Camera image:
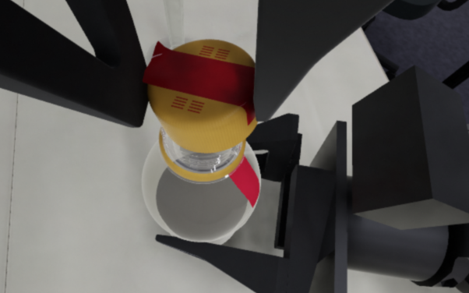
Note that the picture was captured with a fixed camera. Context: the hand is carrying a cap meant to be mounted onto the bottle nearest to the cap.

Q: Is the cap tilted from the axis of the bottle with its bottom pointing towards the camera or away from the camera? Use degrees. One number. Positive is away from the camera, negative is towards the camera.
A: -2
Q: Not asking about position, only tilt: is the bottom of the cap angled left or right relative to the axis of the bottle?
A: right
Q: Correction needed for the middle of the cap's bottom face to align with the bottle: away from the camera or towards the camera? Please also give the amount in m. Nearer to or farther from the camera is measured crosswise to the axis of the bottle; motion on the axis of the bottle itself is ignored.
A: 0.000 m
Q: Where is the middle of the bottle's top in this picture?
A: (203, 118)
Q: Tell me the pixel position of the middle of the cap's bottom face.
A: (211, 108)
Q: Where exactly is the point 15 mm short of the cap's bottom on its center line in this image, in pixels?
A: (199, 71)
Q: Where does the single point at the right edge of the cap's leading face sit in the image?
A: (261, 105)
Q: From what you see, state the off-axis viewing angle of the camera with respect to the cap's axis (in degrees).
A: 38°
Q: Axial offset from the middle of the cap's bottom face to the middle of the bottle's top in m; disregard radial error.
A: 0.006 m
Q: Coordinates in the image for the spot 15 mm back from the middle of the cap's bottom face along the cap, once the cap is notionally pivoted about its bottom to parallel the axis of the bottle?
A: (213, 72)
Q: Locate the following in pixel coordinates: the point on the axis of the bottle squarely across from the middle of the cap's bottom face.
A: (203, 108)
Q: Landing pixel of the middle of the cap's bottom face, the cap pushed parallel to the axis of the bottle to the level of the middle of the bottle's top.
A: (210, 118)
